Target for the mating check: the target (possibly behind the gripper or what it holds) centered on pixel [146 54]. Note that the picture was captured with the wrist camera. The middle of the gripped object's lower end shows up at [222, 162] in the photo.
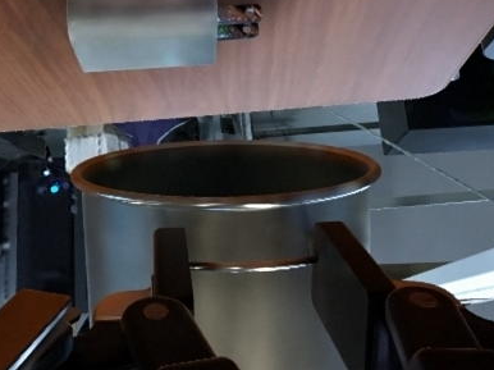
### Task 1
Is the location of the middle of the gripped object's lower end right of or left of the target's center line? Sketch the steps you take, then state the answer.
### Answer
Leading end at [222, 162], target at [146, 54]
Gap along the axis ≈ 38.7 mm
Pushed straight on, it lands at [214, 49]
Its miss has a component of 68.1 px right
Scale that way ≈ 2.99 px/mm
Offset = 68.1 / 2.99 = 22.8 mm
Answer: right
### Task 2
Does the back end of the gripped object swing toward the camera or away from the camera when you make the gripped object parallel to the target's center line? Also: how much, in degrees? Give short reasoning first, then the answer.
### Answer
If it were straight, the gripped object would be seen about 76° from end-on
It's seen about 100° from end-on
Its back end leans 100 - 76 = 24° away from the camera, so its leading end points toward the camera
Answer: toward, 24°
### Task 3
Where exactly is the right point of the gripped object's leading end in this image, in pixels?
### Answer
[379, 157]
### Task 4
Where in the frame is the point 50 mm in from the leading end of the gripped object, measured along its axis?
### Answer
[226, 313]
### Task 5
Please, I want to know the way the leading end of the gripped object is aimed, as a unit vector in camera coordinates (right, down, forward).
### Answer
[-0.04, -0.99, -0.13]
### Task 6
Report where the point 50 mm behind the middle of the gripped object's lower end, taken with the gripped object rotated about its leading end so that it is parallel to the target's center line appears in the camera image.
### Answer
[234, 325]
